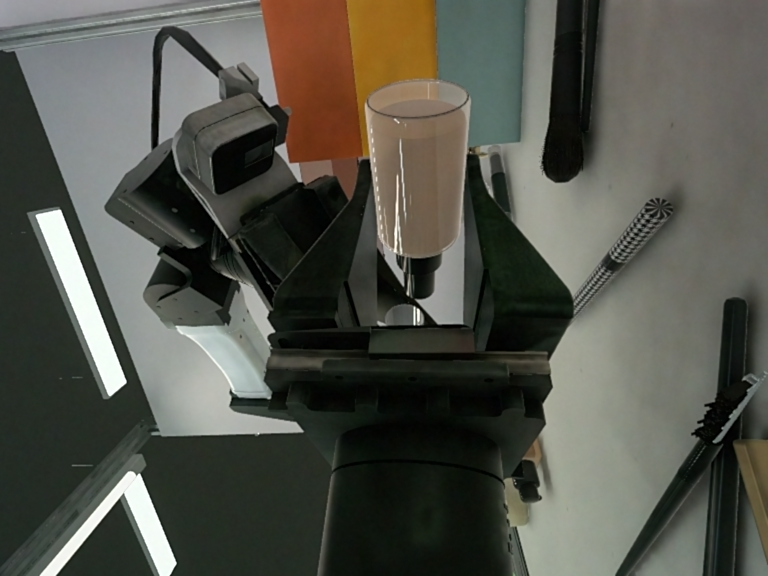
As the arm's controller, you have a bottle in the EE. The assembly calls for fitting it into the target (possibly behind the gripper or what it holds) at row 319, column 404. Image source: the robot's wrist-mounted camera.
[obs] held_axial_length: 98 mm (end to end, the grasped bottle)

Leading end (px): x=419, y=289
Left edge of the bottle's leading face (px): x=404, y=290
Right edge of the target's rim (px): x=423, y=318
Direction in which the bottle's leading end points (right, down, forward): [0.07, 0.70, 0.71]
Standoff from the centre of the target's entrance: 25.5 mm
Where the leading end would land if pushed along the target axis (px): x=419, y=319

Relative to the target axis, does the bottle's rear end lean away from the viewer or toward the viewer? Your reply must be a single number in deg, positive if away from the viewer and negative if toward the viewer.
+1

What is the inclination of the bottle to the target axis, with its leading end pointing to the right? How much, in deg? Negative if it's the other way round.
+1

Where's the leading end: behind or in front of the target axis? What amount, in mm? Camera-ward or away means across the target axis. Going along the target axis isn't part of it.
In front, 0.8 mm

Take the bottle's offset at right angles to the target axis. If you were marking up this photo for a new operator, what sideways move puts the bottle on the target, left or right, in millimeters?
Left, 8.7 mm

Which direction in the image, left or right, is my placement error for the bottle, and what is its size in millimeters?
Right, 8.7 mm
